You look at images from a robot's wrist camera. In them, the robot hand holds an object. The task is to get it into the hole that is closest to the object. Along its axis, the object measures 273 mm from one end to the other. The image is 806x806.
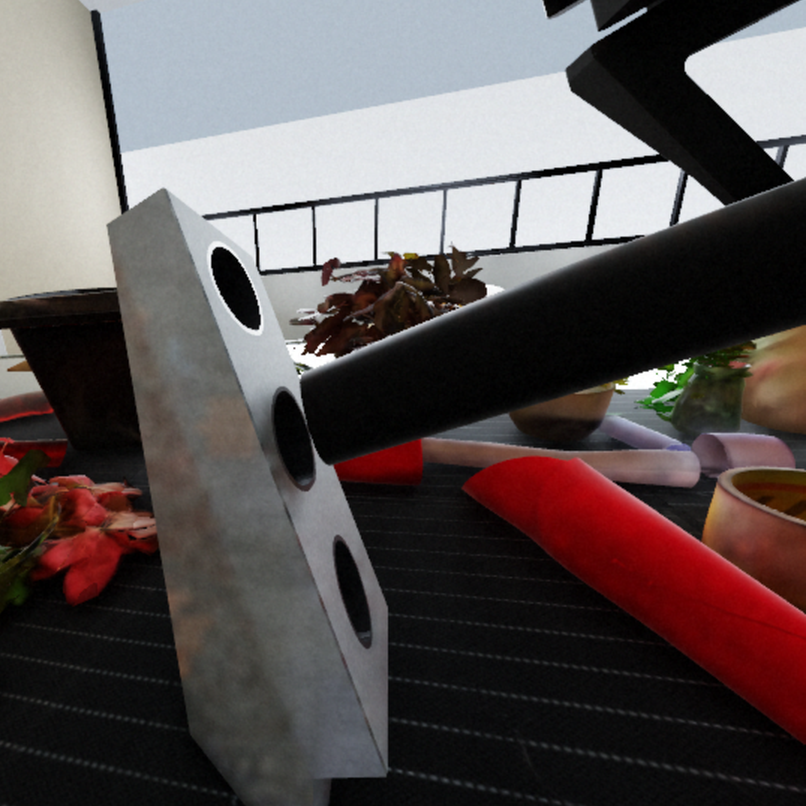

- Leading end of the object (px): (315, 417)
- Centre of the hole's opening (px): (294, 435)
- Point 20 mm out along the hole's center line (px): (351, 416)
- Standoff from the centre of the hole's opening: 9.5 mm
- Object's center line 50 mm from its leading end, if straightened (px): (480, 359)
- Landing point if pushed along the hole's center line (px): (289, 426)
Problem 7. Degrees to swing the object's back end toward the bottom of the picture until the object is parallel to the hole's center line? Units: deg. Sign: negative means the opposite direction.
0
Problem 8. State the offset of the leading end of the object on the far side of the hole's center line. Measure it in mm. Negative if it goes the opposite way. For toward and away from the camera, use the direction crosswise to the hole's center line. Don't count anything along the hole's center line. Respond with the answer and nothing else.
-2.2
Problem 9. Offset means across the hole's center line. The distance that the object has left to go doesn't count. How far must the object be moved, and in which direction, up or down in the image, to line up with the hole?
3.5 mm down
